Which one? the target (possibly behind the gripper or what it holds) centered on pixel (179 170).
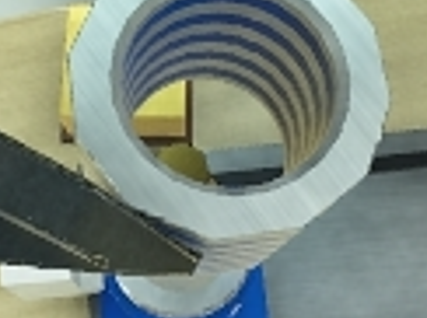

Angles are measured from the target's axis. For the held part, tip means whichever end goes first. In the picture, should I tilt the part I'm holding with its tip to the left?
No
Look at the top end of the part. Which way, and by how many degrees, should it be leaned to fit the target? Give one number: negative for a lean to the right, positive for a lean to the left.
+3.9°
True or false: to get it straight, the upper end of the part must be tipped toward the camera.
False
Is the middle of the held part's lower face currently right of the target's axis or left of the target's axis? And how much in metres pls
right, 0.0047 m
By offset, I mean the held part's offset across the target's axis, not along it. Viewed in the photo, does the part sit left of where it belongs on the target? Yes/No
No
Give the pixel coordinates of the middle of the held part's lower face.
(203, 157)
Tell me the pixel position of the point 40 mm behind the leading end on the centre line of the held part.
(228, 86)
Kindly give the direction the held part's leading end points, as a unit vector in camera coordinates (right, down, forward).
[-0.10, 0.28, 0.95]
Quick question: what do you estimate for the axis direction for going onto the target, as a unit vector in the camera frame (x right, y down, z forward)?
[-0.04, 0.32, 0.95]
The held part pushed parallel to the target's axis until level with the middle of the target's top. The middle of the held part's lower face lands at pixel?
(203, 166)
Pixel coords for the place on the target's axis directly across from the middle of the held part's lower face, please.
(179, 160)
